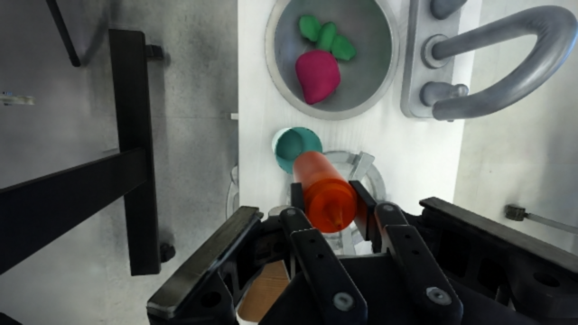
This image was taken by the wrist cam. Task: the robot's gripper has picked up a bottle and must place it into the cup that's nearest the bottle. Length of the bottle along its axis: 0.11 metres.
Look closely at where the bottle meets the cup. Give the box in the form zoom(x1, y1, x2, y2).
zoom(240, 80, 410, 250)
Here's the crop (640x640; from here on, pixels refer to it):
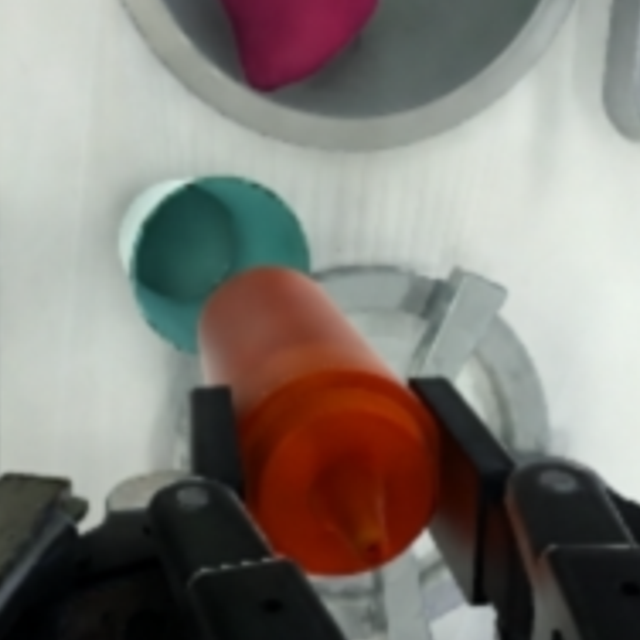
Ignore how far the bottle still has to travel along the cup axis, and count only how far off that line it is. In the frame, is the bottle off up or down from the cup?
down
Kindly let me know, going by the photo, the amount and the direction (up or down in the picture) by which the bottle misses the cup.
Down, 13.3 mm
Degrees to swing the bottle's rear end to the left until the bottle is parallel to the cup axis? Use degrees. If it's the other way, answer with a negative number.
-6.8
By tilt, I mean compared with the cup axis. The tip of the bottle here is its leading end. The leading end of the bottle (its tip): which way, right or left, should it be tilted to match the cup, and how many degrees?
Left, 6.8°
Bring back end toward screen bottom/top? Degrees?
Toward screen top, 3.8°
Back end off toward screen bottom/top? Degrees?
Toward screen bottom, 3.8°
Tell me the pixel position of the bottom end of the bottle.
[266, 333]
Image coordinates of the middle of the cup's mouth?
[221, 268]
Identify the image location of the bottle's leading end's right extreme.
[336, 333]
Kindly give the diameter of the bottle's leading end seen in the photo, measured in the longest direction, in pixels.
140
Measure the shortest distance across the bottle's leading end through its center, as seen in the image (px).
133
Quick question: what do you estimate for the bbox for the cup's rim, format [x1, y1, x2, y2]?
[135, 180, 306, 354]
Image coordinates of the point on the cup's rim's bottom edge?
[221, 354]
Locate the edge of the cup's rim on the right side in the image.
[306, 266]
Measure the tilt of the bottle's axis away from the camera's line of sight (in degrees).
17.3
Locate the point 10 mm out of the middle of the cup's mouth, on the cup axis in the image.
[230, 274]
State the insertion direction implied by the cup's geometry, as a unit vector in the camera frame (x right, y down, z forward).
[-0.17, -0.18, 0.97]
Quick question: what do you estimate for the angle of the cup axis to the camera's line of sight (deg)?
14.2
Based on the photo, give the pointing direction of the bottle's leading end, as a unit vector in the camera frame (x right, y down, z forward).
[-0.05, -0.24, 0.97]
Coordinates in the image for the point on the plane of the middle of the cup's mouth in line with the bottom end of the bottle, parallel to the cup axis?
[248, 318]
